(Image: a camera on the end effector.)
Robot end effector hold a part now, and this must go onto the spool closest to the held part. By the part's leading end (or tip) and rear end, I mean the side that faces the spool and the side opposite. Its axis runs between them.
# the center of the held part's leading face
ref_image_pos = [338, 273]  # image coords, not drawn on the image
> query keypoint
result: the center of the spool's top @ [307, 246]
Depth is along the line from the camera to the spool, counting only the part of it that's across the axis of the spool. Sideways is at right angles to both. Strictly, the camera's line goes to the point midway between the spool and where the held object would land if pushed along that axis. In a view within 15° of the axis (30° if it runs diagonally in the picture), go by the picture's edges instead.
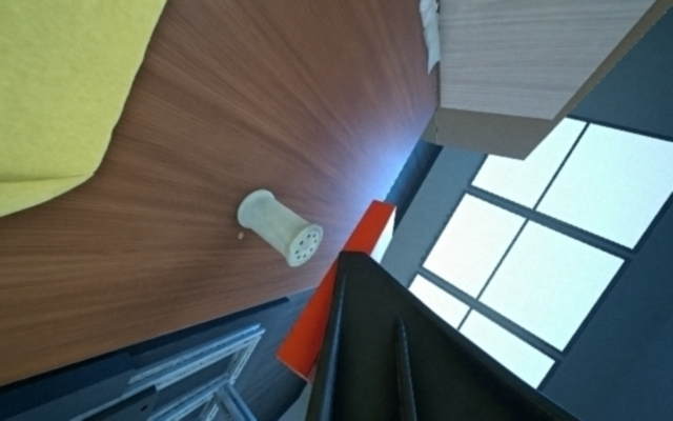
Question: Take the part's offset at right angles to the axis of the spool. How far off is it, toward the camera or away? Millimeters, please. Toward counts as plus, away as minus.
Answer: +11.3 mm
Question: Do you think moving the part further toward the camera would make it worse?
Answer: Yes
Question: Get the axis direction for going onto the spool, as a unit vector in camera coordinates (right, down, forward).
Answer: [-0.77, -0.46, 0.44]
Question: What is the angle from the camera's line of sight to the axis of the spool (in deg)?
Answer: 63°
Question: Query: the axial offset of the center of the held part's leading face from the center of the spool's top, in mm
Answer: 29.1 mm
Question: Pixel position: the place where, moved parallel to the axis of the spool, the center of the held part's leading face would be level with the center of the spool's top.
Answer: [298, 242]
